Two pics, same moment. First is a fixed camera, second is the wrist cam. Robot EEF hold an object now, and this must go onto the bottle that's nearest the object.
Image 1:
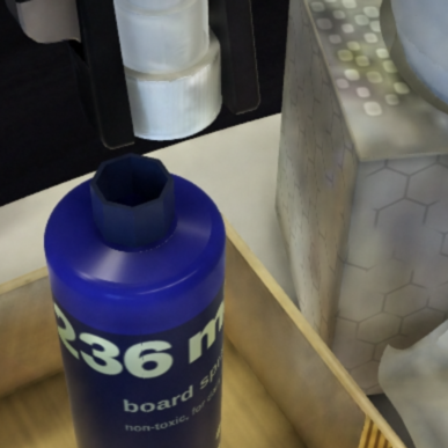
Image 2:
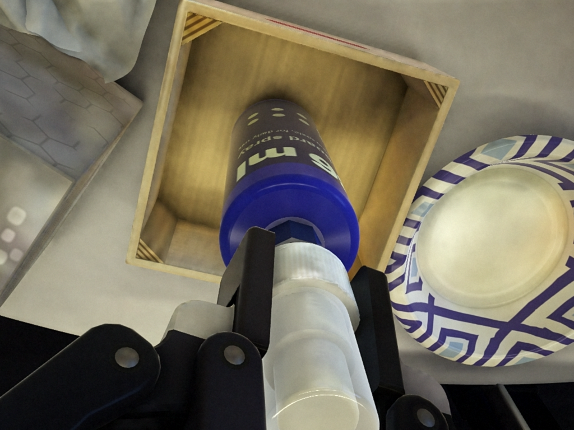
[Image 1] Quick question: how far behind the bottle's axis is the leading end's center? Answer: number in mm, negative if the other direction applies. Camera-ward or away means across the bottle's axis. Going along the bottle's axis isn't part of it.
-7.8
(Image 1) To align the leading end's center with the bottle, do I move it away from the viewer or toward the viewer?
away
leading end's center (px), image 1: (163, 101)
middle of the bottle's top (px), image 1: (132, 181)
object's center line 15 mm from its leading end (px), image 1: (160, 51)
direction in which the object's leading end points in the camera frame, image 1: [-0.02, 0.67, 0.74]
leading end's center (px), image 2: (296, 289)
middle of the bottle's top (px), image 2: (293, 268)
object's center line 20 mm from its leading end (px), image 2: (304, 334)
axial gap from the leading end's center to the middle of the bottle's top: 33.4 mm
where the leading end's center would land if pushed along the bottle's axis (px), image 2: (289, 235)
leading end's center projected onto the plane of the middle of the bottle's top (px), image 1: (167, 200)
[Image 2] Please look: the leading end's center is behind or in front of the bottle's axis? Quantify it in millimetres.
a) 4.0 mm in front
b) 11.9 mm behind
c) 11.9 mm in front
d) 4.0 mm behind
c
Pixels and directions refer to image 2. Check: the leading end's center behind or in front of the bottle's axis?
in front
